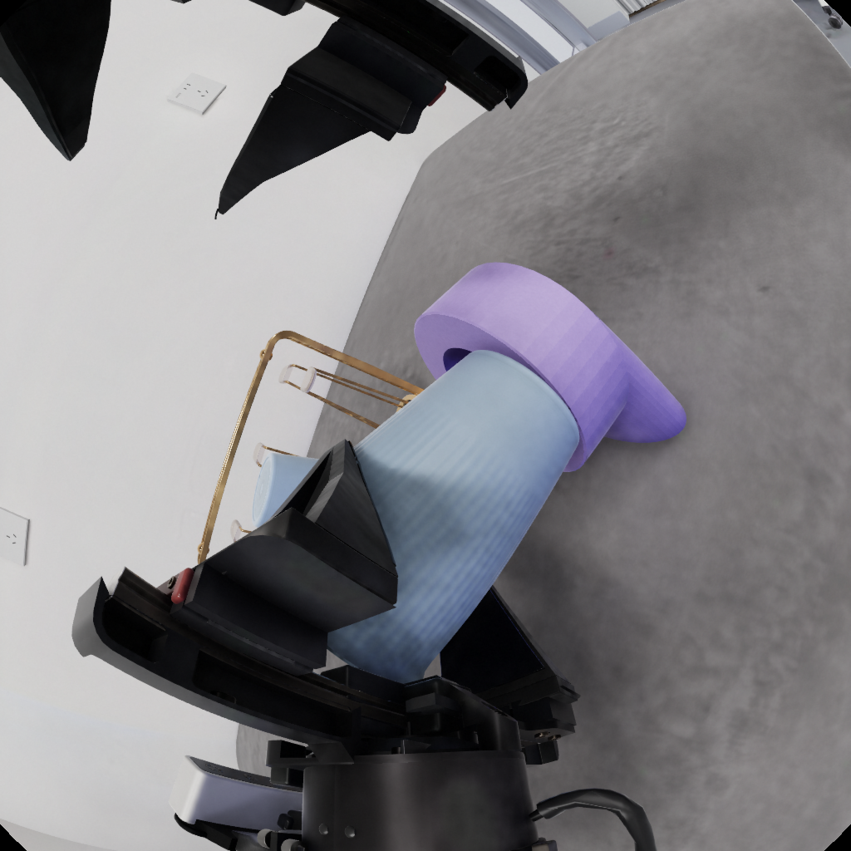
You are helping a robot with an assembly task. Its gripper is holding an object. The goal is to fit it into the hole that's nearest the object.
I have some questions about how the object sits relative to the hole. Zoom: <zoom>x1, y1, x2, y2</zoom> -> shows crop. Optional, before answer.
<zoom>320, 160, 780, 620</zoom>
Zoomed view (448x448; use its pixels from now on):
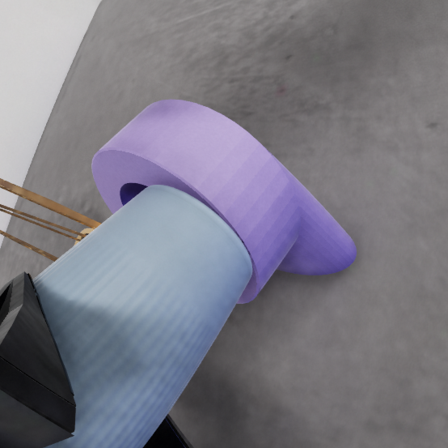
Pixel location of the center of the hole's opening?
[168, 232]
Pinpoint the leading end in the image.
[196, 234]
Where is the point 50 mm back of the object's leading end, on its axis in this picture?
[117, 326]
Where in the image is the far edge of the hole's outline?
[156, 248]
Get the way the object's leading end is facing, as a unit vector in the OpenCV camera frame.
[0.67, -0.73, 0.17]
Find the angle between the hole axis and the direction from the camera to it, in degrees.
70°
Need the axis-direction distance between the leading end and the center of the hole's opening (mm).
1.3 mm
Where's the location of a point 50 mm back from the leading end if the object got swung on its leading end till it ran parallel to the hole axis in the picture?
[116, 325]
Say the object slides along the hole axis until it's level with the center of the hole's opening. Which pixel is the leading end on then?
[198, 232]
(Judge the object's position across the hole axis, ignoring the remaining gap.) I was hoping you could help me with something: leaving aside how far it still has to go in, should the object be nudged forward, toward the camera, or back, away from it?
back
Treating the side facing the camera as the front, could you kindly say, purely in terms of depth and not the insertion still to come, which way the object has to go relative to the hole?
Toward the back
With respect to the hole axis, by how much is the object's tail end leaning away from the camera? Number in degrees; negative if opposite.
1
